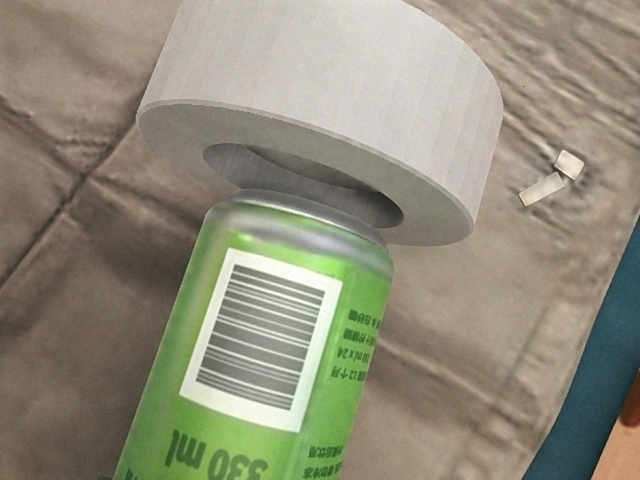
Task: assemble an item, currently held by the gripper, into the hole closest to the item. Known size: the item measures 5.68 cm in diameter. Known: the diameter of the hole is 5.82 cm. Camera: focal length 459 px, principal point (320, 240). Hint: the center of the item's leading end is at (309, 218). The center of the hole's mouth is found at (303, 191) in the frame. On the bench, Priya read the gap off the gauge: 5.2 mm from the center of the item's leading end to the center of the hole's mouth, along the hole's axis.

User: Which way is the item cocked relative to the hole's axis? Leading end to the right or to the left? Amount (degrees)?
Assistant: 1° left
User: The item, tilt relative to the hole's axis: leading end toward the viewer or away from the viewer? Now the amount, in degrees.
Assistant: 0°
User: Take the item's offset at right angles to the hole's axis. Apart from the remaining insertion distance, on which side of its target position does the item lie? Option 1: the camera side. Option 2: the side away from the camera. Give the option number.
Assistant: 2
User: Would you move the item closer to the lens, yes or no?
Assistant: Yes
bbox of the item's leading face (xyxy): [232, 186, 387, 244]
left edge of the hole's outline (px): (203, 158)
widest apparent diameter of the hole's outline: 211 px
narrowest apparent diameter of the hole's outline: 54 px
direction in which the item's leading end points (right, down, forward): [0.29, -0.94, 0.16]
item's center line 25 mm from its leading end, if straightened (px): (282, 299)
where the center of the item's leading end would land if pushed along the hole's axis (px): (314, 202)
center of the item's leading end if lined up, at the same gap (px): (297, 208)
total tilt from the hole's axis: 1°
